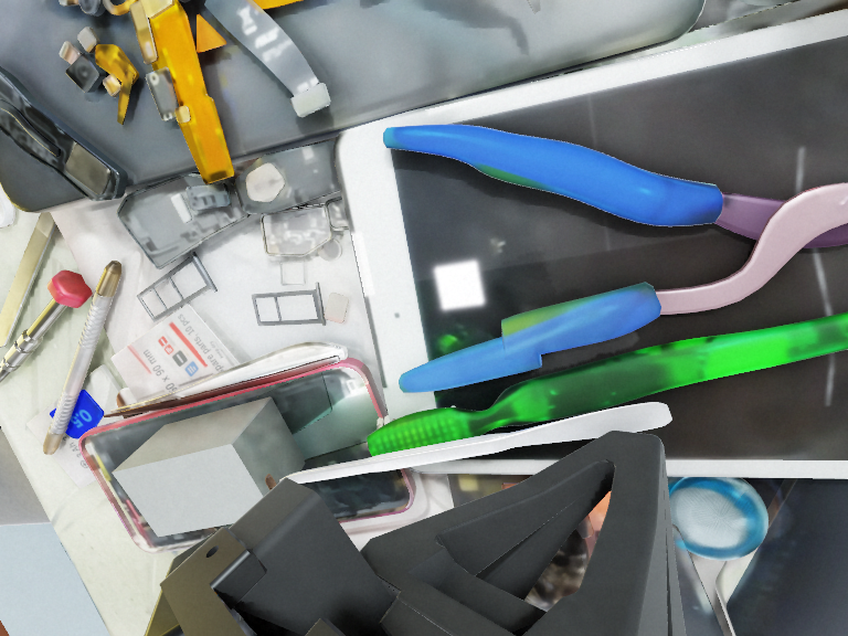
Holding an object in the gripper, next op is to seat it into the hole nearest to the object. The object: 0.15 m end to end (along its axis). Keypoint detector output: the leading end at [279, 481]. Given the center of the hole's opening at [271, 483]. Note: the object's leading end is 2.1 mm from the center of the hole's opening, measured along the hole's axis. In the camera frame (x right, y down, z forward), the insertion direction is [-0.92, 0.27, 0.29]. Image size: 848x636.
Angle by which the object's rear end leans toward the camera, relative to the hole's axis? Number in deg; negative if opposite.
11
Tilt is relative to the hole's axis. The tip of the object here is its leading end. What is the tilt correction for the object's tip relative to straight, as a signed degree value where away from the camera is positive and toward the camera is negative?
-11°
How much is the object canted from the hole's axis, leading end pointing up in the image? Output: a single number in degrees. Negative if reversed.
1
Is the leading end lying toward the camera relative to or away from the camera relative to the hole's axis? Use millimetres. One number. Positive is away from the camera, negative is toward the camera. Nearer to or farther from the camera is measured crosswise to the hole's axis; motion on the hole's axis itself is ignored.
2.8
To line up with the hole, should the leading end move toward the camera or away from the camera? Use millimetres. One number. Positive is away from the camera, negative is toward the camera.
-2.8
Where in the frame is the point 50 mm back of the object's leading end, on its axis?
[375, 464]
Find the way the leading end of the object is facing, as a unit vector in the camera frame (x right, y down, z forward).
[-0.84, 0.28, 0.46]
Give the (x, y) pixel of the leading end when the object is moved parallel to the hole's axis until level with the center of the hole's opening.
[275, 482]
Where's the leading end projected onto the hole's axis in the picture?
[275, 482]
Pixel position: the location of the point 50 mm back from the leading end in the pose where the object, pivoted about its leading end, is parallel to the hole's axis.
[387, 459]
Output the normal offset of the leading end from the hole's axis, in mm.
2.8 mm
